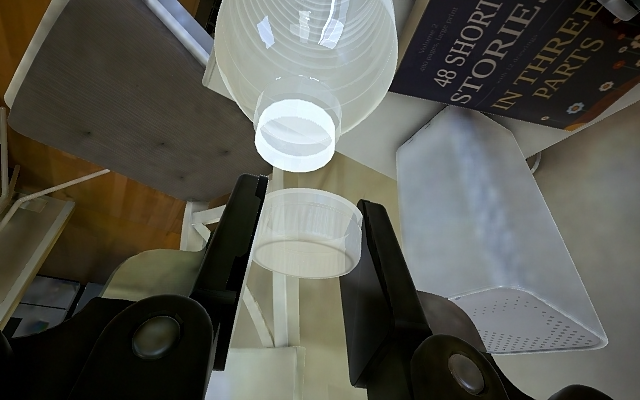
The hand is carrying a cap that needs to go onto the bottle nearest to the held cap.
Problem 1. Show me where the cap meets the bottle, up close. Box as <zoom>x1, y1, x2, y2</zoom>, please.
<zoom>180, 50, 420, 290</zoom>
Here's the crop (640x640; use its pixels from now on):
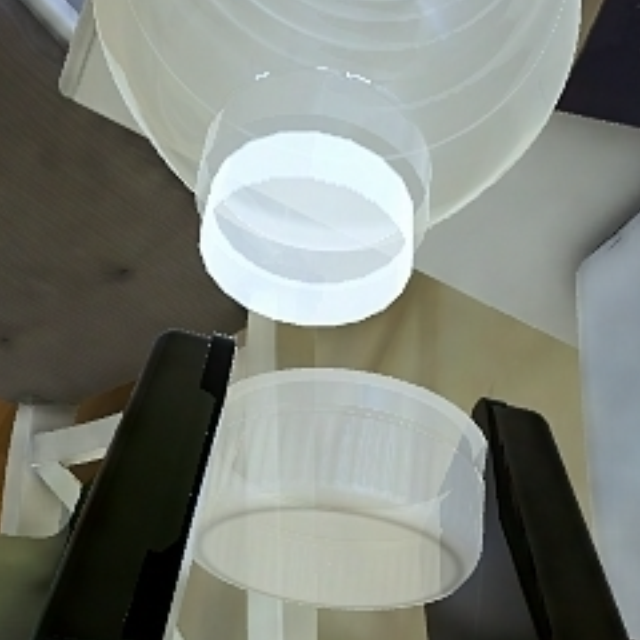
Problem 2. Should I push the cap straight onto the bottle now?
Not yet. Shift the cap 6 mm to the left and 5 mm toward the viewer. Then slide it straight on.
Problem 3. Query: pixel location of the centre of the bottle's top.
(306, 260)
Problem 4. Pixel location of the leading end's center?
(342, 451)
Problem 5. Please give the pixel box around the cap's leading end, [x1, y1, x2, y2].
[197, 366, 488, 513]
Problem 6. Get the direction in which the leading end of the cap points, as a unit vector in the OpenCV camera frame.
[0.08, -0.83, 0.54]
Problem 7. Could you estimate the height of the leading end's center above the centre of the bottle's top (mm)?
19
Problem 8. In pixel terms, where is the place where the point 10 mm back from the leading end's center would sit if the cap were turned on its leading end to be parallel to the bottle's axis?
(333, 549)
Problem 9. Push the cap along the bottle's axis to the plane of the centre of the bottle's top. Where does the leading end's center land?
(356, 302)
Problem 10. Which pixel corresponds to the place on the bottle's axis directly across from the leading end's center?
(283, 415)
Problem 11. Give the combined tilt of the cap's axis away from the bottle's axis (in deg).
1
